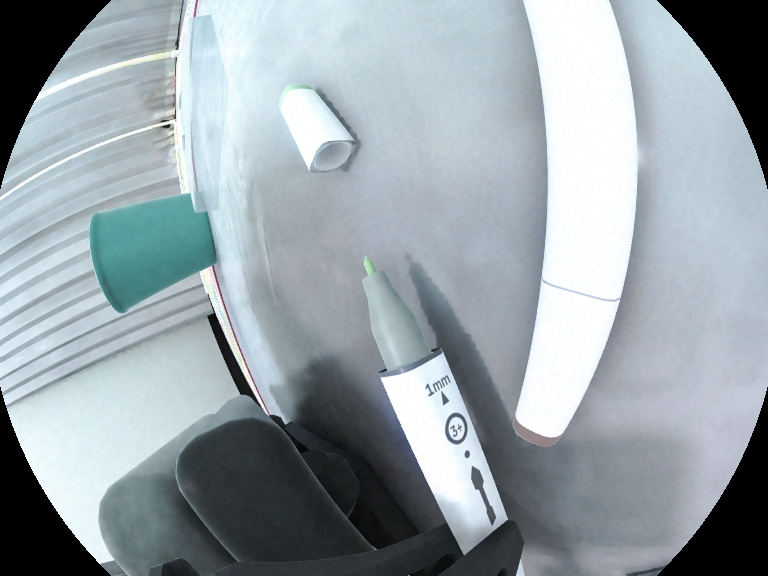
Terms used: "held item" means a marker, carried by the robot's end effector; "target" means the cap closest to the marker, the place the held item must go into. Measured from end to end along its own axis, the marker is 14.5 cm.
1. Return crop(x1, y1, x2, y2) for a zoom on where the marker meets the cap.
crop(210, 70, 520, 380)
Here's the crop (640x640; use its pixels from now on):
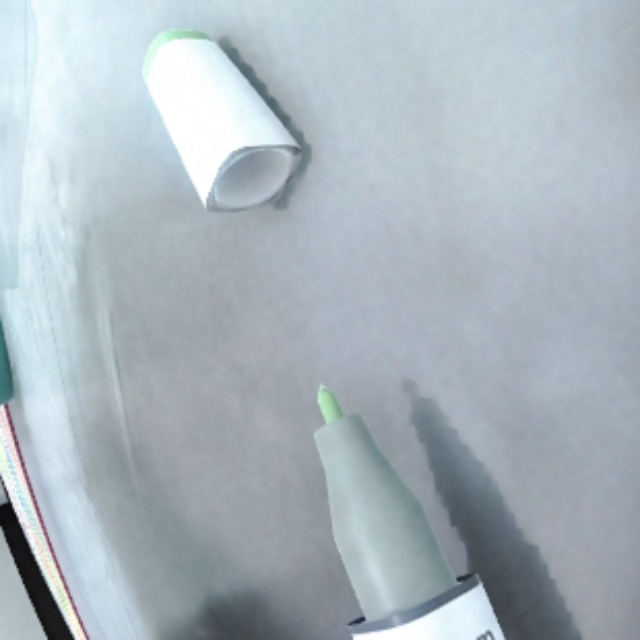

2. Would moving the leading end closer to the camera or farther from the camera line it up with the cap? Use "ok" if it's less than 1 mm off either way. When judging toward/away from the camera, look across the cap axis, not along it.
farther

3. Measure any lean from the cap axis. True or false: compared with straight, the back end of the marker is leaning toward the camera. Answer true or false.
true

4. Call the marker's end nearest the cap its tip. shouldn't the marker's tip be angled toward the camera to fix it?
yes

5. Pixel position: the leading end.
(320, 383)

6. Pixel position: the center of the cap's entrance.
(253, 179)

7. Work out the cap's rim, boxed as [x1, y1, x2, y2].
[216, 150, 290, 207]

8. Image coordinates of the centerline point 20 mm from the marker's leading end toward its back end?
(381, 528)

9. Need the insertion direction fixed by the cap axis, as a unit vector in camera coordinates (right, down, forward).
[-0.49, -0.86, 0.13]

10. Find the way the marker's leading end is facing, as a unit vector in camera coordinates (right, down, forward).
[-0.38, -0.91, 0.17]

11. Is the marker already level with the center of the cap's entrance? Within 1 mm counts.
no

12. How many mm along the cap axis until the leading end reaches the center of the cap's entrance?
35 mm

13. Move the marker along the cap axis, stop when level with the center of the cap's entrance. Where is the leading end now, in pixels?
(213, 192)

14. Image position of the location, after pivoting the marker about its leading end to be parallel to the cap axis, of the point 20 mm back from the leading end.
(397, 520)
